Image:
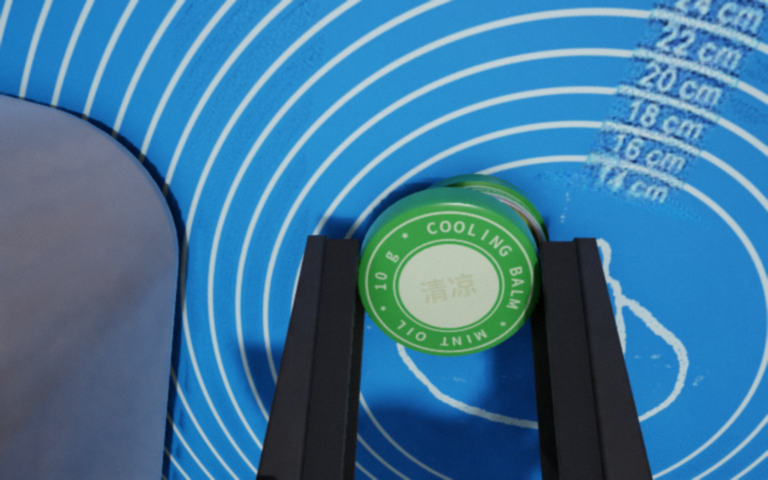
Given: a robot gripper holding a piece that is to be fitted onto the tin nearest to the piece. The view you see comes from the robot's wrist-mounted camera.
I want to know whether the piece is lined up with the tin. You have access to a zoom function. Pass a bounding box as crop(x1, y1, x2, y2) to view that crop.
crop(280, 30, 660, 410)
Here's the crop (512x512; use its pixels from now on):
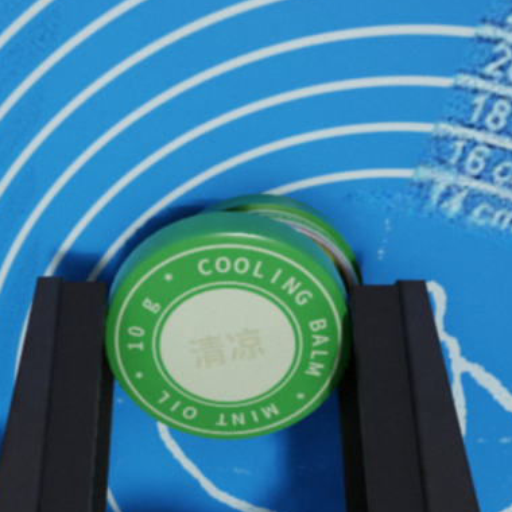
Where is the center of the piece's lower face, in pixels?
(225, 321)
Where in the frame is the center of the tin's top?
(260, 313)
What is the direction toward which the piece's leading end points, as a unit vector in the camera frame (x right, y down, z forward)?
[0.08, -0.47, 0.88]
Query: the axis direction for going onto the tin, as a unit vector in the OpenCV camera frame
[0.10, -0.41, 0.91]
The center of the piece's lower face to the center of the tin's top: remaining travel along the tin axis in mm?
10.9 mm
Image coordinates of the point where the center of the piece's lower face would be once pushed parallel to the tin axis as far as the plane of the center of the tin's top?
(225, 297)
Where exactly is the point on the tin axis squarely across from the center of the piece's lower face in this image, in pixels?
(262, 338)
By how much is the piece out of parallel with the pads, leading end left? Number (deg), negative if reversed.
0
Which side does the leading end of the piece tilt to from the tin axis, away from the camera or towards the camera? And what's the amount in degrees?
Towards, 4°
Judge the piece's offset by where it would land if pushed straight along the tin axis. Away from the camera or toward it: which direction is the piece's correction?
Away from the camera.
